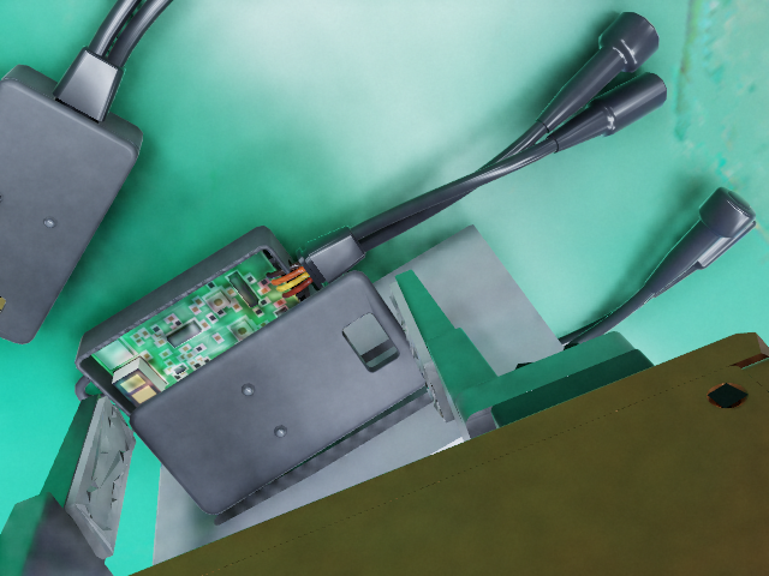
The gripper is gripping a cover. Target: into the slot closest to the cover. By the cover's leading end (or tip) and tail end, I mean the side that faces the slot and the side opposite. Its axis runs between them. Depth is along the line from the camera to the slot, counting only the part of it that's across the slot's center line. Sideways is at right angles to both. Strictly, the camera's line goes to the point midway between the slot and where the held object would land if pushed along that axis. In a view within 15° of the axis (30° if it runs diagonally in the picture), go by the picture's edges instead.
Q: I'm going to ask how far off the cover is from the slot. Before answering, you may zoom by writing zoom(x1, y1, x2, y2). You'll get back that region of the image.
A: zoom(150, 206, 520, 576)
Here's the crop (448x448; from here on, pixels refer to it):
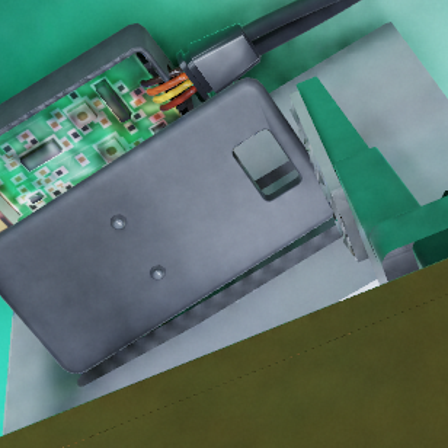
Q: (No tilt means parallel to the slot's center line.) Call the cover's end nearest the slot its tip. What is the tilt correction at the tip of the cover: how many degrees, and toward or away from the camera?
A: 13° away from the camera
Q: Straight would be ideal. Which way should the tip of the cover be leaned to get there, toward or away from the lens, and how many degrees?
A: Away from the lens, 13°
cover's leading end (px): (207, 295)
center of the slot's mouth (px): (215, 304)
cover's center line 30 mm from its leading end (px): (123, 184)
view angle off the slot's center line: 51°
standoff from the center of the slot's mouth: 3 mm
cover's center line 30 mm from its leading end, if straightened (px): (125, 201)
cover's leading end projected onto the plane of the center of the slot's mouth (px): (214, 303)
